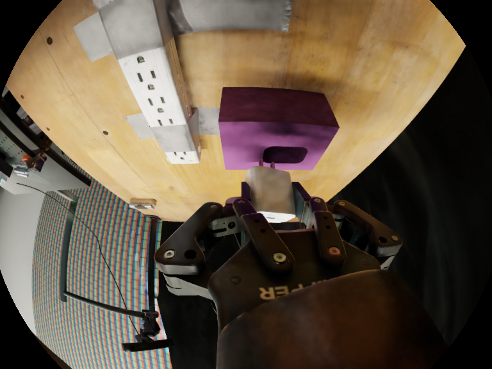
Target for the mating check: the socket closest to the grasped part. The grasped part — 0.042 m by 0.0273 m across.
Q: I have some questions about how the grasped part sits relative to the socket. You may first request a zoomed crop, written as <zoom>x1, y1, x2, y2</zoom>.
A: <zoom>170, 90, 340, 260</zoom>
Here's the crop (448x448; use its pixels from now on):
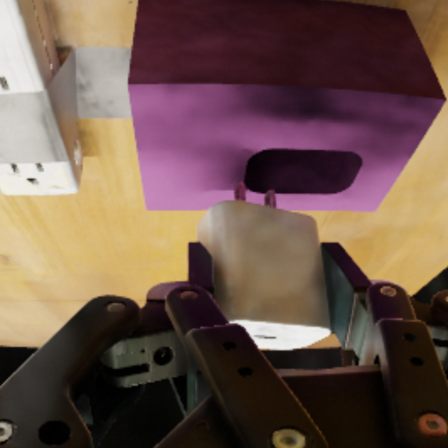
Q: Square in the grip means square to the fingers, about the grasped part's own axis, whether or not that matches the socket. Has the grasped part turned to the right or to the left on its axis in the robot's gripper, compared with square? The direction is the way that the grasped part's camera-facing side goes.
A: Right
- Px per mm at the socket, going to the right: 2.5
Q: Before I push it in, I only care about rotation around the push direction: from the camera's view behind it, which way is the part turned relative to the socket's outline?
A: Clockwise
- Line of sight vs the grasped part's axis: 56°
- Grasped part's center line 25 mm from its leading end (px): (259, 247)
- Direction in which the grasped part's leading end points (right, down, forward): [-0.01, -0.89, 0.45]
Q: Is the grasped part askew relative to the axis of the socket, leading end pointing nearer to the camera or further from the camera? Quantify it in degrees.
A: 1° further
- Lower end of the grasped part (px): (254, 188)
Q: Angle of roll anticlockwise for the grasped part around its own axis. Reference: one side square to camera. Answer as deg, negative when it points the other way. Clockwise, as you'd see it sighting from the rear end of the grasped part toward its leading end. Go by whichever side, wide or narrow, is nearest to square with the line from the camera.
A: -30
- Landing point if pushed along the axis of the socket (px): (252, 170)
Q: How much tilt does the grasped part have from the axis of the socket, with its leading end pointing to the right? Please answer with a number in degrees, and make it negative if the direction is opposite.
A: 0
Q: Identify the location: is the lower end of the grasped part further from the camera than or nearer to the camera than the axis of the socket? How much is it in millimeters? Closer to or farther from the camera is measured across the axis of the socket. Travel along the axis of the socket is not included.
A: 6.0 mm nearer
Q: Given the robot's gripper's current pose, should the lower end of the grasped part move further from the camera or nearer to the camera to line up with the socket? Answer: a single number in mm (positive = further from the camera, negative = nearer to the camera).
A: +6.0
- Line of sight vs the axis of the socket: 57°
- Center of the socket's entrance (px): (302, 173)
